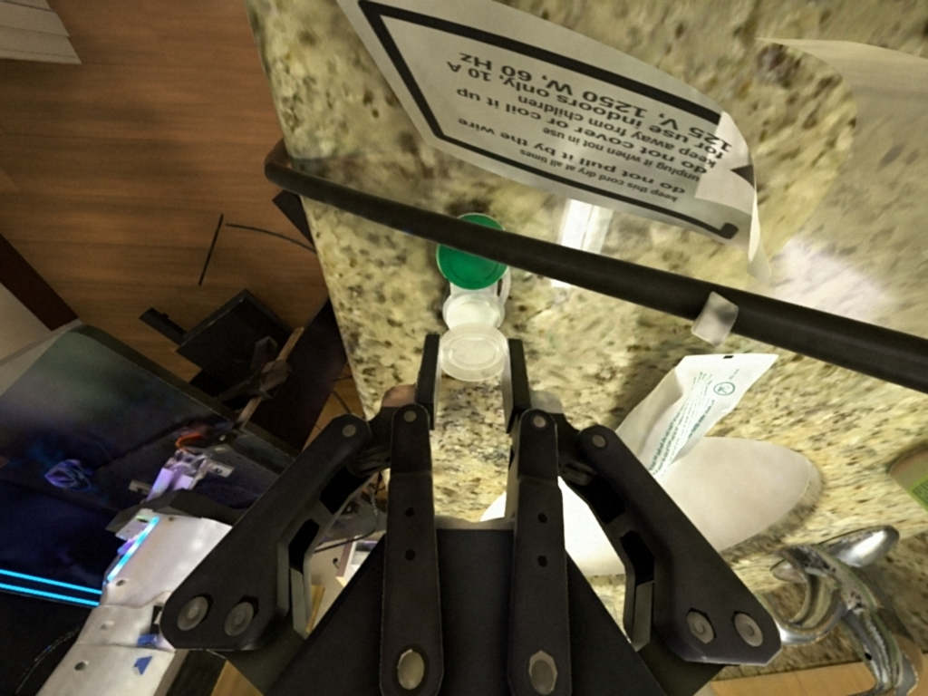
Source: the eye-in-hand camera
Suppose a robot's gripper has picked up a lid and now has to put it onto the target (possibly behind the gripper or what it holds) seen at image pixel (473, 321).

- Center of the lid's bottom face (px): [473, 347]
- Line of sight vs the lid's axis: 46°
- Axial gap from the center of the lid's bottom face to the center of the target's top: 19 mm
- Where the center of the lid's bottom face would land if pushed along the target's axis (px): [473, 323]
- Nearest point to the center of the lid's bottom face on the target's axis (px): [472, 344]

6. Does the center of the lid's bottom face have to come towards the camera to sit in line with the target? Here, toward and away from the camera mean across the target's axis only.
Yes

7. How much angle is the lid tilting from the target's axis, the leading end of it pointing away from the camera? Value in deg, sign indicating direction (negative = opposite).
-6

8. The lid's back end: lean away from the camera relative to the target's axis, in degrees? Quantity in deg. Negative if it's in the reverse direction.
6

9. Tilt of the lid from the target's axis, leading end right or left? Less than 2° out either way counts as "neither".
neither
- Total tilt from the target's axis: 6°
